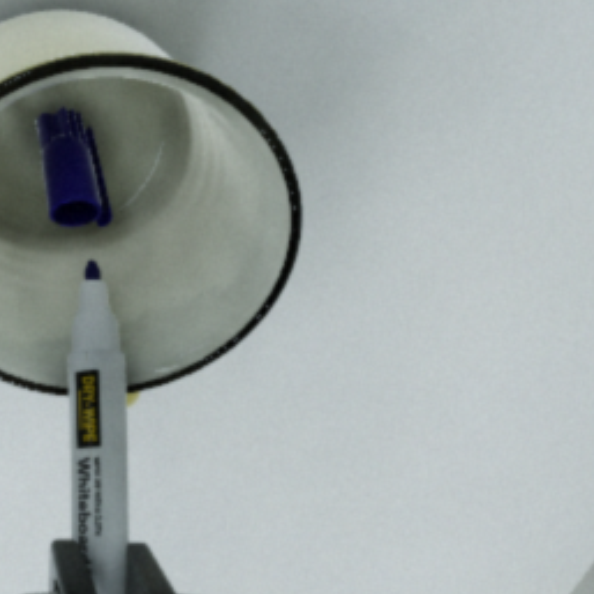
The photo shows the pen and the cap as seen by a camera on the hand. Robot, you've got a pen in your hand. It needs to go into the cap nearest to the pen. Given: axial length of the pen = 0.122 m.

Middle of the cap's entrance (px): [75, 213]
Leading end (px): [91, 259]
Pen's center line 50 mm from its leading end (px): [98, 435]
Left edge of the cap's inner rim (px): [53, 216]
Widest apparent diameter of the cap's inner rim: 45 px
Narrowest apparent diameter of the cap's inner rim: 24 px
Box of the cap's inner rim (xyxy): [53, 201, 98, 225]
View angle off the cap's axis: 57°
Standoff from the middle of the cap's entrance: 19.4 mm
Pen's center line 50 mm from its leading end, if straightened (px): [116, 431]
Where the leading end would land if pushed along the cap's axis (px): [82, 203]
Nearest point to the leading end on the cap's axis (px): [84, 268]

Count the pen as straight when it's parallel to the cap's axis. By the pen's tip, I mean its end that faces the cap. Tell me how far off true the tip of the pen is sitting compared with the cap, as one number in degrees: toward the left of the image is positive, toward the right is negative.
-5°

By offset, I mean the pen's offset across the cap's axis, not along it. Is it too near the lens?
Yes

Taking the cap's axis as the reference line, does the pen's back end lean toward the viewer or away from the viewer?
Away

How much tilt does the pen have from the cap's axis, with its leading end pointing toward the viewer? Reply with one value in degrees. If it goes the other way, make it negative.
5
